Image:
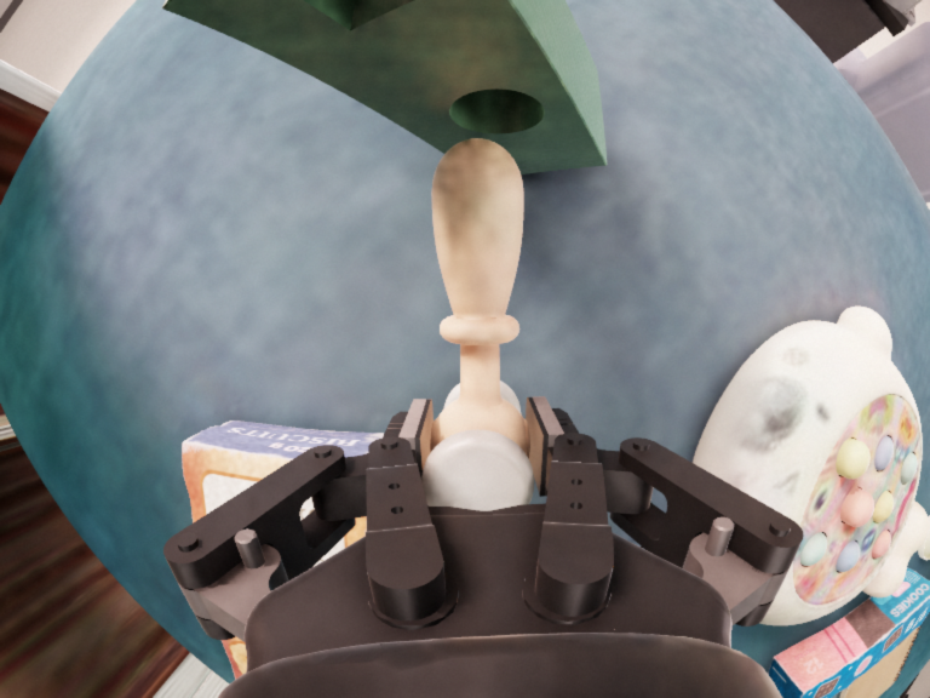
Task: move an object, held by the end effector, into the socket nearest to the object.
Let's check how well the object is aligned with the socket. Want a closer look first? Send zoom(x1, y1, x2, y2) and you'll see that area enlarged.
zoom(270, 0, 740, 470)
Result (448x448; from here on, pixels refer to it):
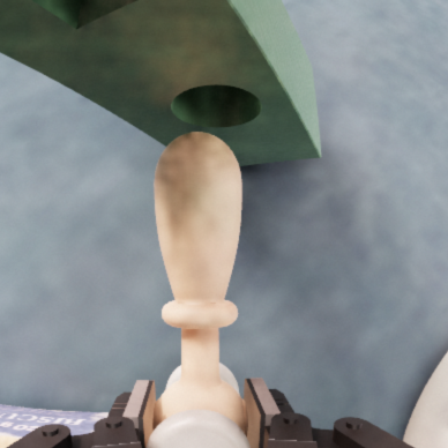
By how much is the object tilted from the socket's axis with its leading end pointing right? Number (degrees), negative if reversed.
-1.2
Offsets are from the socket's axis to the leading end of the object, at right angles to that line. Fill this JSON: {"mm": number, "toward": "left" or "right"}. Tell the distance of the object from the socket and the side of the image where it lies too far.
{"mm": 7, "toward": "left"}
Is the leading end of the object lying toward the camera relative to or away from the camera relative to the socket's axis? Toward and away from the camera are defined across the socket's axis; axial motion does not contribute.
Away
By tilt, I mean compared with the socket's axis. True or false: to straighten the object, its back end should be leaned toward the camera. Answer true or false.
true
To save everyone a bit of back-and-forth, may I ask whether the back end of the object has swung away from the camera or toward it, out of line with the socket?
Away
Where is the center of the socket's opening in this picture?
[216, 108]
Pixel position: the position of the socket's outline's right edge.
[261, 109]
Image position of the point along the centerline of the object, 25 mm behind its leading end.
[198, 199]
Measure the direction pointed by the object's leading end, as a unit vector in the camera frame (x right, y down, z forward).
[-0.01, -0.98, -0.19]
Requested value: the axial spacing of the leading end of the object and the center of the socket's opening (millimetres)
9
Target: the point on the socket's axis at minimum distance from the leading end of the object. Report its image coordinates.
[216, 130]
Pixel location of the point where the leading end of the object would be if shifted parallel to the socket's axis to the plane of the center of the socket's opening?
[197, 111]
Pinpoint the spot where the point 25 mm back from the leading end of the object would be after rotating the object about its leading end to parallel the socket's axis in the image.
[196, 196]
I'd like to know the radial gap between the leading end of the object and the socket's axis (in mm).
8
